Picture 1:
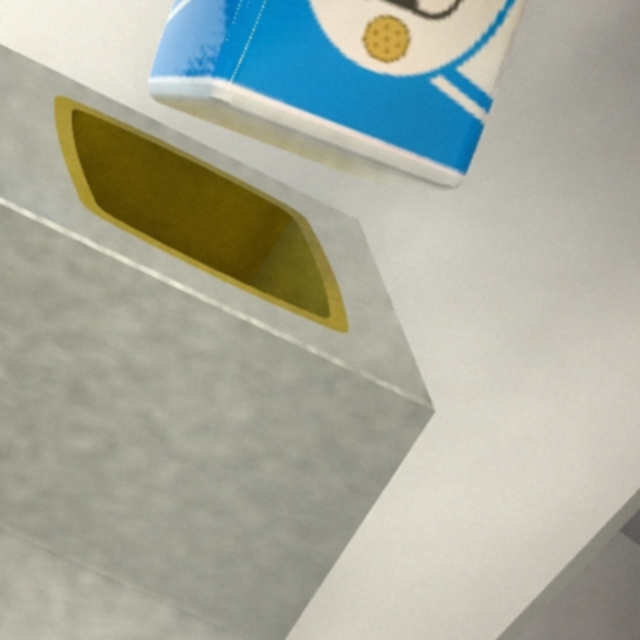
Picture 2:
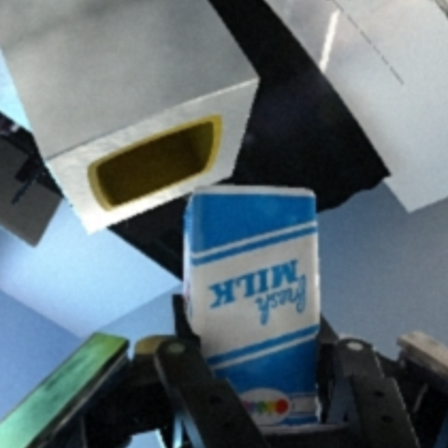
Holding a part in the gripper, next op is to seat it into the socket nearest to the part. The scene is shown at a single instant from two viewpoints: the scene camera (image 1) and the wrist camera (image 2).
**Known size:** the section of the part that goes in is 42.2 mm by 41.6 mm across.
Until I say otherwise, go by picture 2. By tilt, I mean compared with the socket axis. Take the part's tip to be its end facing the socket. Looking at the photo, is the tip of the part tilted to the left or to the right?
To the right.

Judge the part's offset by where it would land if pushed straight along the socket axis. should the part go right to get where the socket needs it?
no

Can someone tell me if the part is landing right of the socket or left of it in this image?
It's landing right of it.
